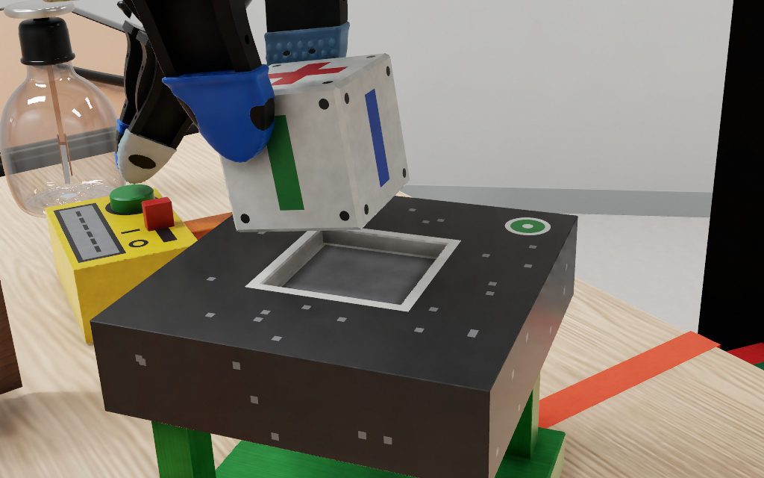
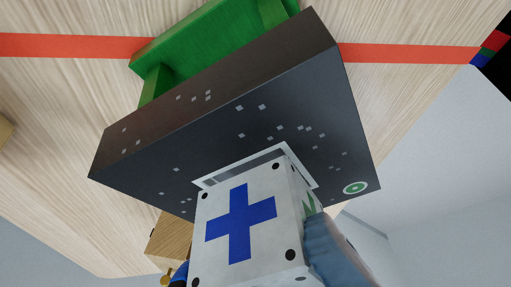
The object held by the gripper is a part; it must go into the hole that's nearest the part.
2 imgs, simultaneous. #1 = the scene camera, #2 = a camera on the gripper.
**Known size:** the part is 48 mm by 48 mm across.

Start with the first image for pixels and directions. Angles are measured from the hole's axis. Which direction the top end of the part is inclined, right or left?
It is inclined to the left.
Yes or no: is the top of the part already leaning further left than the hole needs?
yes
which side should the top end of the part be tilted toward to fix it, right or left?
right
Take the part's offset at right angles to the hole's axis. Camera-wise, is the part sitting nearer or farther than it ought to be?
farther
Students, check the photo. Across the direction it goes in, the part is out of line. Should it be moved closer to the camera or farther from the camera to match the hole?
Closer
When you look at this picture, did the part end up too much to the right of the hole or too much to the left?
left
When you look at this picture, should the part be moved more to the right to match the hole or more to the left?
right
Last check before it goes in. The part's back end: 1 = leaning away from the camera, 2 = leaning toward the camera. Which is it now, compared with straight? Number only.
1
